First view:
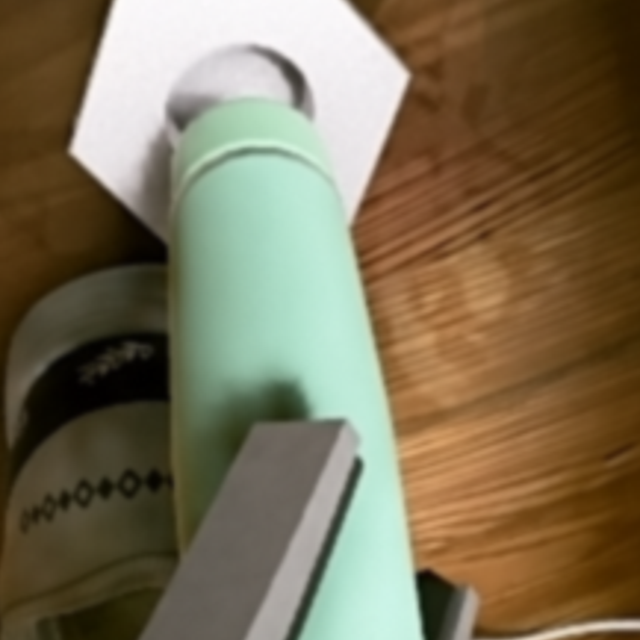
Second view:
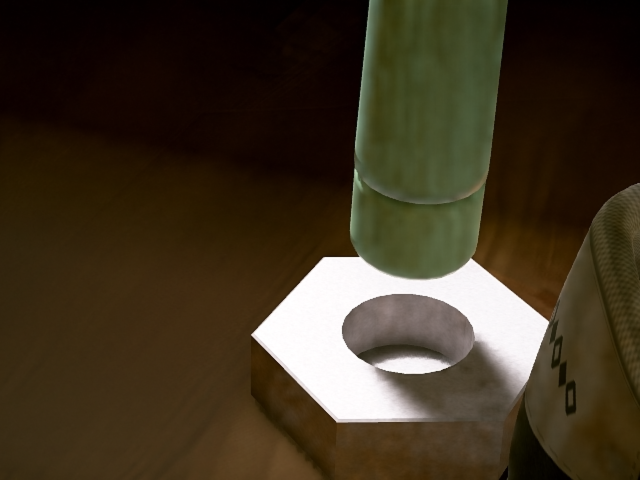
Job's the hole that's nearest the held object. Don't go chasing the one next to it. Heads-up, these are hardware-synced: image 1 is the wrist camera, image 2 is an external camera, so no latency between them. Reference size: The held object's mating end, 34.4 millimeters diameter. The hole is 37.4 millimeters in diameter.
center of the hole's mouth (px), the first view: (240, 115)
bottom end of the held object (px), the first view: (249, 164)
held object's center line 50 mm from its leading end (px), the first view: (264, 292)
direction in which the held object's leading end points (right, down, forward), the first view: [-0.04, -0.38, 0.92]
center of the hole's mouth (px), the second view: (408, 332)
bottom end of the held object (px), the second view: (412, 243)
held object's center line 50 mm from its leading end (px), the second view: (429, 87)
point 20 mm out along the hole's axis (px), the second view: (412, 274)
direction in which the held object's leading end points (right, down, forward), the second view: [-0.05, 0.79, 0.61]
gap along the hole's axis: 30 mm
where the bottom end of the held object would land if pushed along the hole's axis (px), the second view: (406, 332)
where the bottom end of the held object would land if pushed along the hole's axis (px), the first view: (238, 114)

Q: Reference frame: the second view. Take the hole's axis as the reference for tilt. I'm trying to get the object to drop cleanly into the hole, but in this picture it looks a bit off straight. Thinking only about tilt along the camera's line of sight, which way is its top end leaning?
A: Toward the camera

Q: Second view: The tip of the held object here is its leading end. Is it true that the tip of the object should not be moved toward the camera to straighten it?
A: No

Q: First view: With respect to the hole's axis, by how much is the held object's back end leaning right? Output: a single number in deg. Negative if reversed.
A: -2.6
